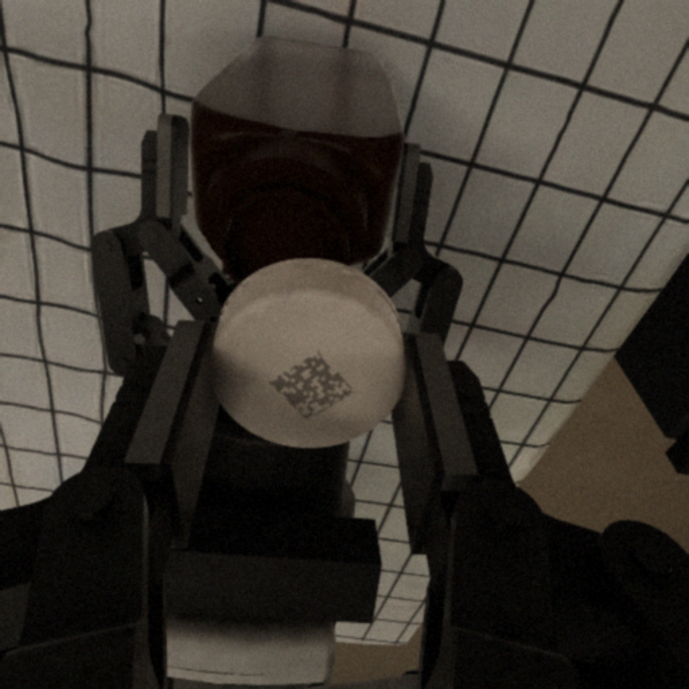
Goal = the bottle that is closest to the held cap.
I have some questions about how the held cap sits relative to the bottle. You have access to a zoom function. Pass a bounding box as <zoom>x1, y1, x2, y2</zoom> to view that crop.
<zoom>120, 110, 520, 510</zoom>
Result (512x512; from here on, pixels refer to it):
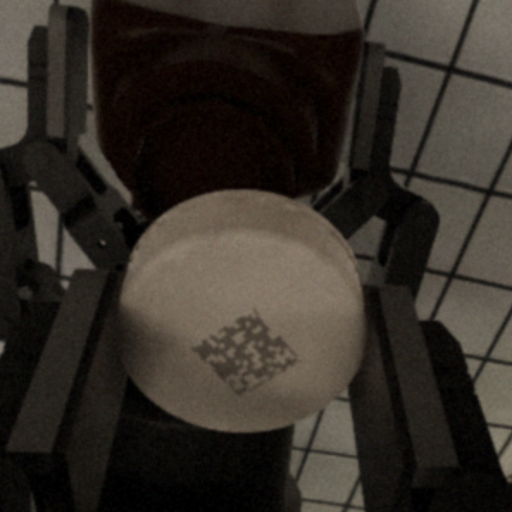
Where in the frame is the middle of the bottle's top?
[210, 182]
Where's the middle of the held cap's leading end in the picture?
[244, 296]
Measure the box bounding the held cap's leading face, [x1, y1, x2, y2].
[125, 188, 360, 386]
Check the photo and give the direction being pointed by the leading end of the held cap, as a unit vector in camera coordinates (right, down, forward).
[-0.02, -0.55, 0.83]
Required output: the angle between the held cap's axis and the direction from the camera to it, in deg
33.5°
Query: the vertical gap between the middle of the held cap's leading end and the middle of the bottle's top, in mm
32 mm
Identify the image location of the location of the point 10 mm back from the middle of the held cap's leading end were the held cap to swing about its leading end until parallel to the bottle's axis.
[241, 336]
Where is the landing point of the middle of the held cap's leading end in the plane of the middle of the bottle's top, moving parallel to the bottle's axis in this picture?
[251, 201]
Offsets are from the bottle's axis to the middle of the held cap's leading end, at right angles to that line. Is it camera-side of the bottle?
No.
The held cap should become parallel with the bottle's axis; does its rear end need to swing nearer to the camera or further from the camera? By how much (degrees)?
further, 3.8°
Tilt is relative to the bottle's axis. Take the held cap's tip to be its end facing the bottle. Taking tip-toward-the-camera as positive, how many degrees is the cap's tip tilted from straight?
-3.8 degrees
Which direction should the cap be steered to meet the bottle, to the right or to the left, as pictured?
It should be steered to the left.
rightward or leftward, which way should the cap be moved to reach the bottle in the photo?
leftward
